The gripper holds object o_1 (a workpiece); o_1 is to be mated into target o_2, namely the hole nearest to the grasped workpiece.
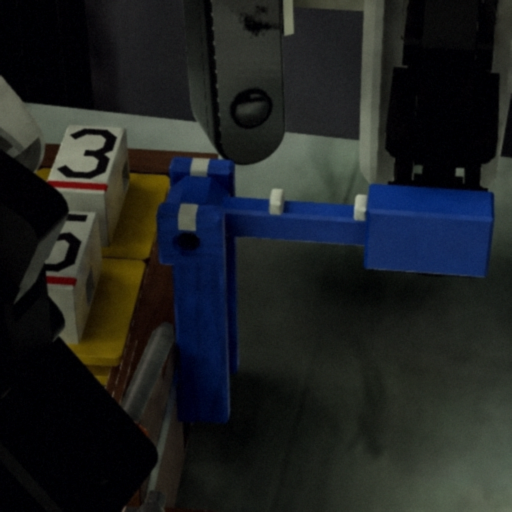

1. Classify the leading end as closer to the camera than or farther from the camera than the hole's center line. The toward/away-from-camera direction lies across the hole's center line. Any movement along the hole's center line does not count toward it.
closer
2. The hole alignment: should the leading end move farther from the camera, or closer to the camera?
farther
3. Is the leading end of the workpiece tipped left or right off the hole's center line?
right
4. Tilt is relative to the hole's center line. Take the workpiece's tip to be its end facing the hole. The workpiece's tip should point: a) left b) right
a
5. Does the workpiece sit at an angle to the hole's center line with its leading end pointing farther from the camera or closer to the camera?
closer
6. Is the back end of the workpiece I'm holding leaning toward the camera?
No.
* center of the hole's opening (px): (188,243)
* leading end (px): (168,325)
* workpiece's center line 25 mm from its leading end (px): (136,398)
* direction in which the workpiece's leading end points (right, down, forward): [0.29, -0.72, 0.63]
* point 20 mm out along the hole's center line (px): (176,288)
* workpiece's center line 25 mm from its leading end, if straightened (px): (151,390)
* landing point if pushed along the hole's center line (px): (190,235)
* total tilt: 14°
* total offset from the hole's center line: 3 mm
